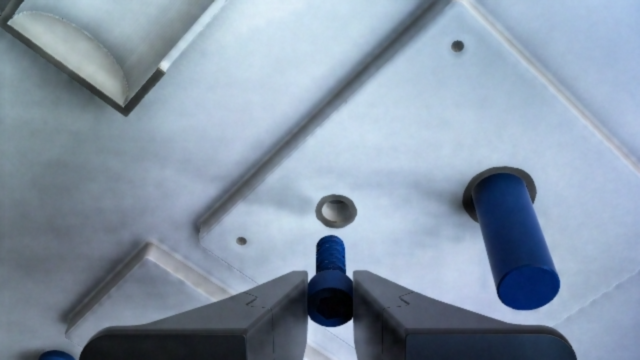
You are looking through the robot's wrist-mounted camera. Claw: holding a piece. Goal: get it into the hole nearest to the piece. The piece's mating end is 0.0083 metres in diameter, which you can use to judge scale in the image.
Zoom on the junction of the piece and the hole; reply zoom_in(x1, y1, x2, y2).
zoom_in(220, 140, 420, 340)
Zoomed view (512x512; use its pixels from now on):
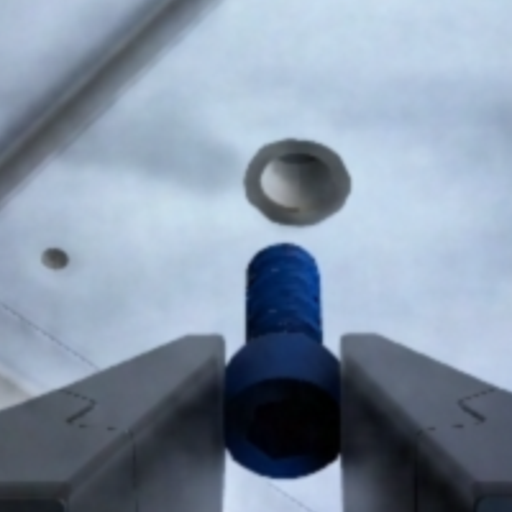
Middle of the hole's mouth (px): (297, 183)
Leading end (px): (283, 274)
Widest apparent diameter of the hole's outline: 74 px
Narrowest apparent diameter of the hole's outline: 59 px
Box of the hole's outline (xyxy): [260, 153, 334, 212]
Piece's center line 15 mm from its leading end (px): (283, 351)
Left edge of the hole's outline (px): (260, 183)
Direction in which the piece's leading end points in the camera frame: [0.01, -0.46, 0.89]
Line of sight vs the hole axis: 37 degrees
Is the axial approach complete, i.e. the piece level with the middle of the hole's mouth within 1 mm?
No
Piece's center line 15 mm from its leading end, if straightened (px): (282, 364)
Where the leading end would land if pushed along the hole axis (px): (283, 186)
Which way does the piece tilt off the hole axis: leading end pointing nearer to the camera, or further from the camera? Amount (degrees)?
7 degrees further
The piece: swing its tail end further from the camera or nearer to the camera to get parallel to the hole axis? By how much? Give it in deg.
7 degrees further
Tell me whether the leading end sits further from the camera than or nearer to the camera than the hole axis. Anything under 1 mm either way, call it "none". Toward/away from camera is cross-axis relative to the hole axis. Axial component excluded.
none
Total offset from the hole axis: 1.7 mm
